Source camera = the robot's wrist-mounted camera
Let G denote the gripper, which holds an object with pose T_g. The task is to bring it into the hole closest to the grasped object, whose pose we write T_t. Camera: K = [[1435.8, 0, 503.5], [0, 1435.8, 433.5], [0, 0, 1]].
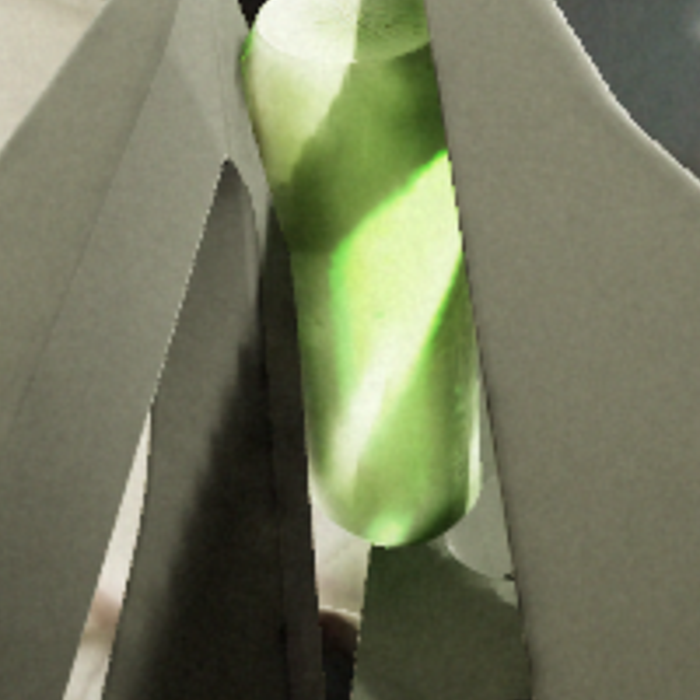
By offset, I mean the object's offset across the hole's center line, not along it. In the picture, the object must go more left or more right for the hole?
More right
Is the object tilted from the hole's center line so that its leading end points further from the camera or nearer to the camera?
Further
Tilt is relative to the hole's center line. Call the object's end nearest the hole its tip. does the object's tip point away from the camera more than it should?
yes
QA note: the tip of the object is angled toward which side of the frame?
Left
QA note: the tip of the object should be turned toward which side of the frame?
Right
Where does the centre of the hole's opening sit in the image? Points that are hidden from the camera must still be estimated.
(539, 518)
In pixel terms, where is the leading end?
(397, 504)
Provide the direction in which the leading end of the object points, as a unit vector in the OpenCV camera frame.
[0.00, 0.68, 0.74]
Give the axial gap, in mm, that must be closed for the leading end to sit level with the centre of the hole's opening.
5.1 mm
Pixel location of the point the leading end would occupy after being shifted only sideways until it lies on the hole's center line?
(526, 474)
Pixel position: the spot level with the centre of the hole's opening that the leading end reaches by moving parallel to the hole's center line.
(414, 547)
